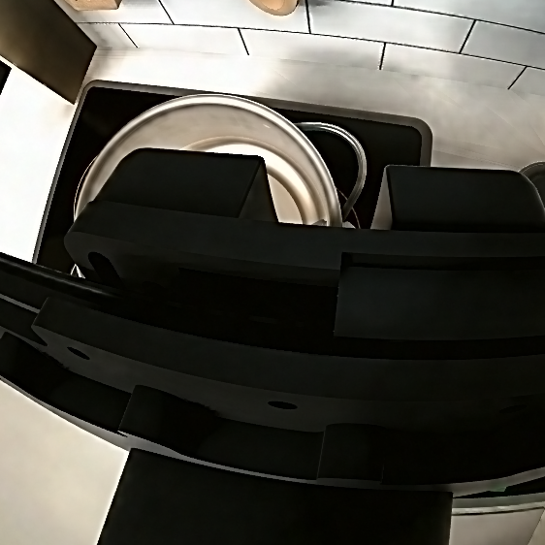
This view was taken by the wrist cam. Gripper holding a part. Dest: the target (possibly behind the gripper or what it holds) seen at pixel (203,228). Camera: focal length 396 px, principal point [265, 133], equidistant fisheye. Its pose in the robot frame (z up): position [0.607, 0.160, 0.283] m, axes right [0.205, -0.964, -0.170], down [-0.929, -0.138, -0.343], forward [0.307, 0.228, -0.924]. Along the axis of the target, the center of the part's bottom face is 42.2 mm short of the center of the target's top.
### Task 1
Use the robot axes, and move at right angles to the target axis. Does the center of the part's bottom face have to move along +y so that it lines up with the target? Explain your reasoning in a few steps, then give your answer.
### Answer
Move down in the image ≈ -1.6 mm, along [-0.99, 0.12, 0.00]
Move farther from the camera ≈ 28.9 mm, along [0.12, 0.99, 0.00]
y: -1.6 × 0.12 + 28.9 × 0.99 = 28.4 mm
Final answer: yes
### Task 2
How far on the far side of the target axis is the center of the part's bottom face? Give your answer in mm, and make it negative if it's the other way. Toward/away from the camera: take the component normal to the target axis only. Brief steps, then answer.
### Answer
Leading end at [225, 239], target at [203, 228]
Gap along the axis ≈ 42.2 mm
Pushed straight on, it lands at [243, 244]
Its miss has a component of 42.9 px closer to the camera
Scale that way ≈ 1.48 px/mm
Offset = 42.9 / 1.48 = 29.0 mm
Final answer: -29.0
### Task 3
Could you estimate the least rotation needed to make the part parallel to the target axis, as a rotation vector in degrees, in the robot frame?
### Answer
[0, 1, 0]
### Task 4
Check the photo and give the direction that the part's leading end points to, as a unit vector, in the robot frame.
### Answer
[0.02, 0.00, -1.00]
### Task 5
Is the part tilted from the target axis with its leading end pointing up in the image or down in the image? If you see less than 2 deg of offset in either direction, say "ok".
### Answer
ok
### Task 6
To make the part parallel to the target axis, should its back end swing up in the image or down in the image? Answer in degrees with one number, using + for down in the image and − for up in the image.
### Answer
-1
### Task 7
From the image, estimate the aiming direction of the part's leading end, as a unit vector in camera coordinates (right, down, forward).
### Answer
[0.17, 0.33, 0.93]
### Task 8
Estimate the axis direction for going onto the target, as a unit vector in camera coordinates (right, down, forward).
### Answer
[0.17, 0.34, 0.92]
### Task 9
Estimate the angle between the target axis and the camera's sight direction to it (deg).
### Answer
20
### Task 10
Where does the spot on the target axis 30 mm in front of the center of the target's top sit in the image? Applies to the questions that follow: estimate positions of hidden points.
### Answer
[187, 221]
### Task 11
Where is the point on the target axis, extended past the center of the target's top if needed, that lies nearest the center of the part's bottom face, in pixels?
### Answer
[180, 218]
